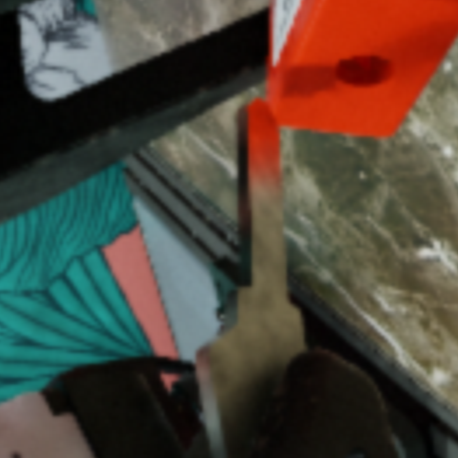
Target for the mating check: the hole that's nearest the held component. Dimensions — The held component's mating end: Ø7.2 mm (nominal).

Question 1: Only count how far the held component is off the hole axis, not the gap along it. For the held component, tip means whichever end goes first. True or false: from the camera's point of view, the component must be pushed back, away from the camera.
False
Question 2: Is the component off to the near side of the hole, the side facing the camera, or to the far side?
far
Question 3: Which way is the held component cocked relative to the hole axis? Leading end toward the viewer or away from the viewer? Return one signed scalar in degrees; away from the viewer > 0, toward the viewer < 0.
1
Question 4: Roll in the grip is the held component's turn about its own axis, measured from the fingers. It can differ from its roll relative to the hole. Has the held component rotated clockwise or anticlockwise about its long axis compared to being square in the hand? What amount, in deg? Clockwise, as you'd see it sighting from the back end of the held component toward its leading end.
Can't tell exactly from this view: somewhere between 19 degrees clockwise and 11 degrees anticlockwise. A closer look or another angle would help.
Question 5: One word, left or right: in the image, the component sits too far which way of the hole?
left
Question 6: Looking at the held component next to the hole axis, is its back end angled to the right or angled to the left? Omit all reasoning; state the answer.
right
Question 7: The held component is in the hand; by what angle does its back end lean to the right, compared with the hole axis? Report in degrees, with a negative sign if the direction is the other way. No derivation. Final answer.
4
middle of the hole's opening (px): [364, 71]
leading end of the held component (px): [256, 101]
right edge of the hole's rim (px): [395, 71]
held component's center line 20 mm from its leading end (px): [261, 232]
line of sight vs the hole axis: 59 degrees
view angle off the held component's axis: 60 degrees
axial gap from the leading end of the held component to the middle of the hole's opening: 1.6 mm
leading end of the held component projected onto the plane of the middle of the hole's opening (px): [257, 91]
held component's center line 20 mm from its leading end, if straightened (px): [250, 233]
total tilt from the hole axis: 4 degrees
